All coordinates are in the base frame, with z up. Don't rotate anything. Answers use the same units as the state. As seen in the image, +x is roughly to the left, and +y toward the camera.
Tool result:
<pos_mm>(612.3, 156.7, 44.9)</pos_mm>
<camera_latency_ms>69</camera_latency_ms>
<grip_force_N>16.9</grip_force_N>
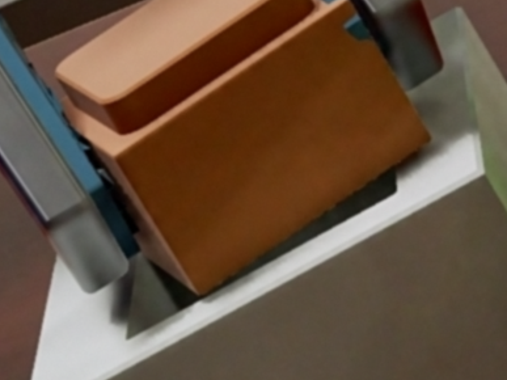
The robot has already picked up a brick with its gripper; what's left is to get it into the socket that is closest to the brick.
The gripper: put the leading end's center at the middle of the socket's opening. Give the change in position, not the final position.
(3.0, 0.3, -2.1)
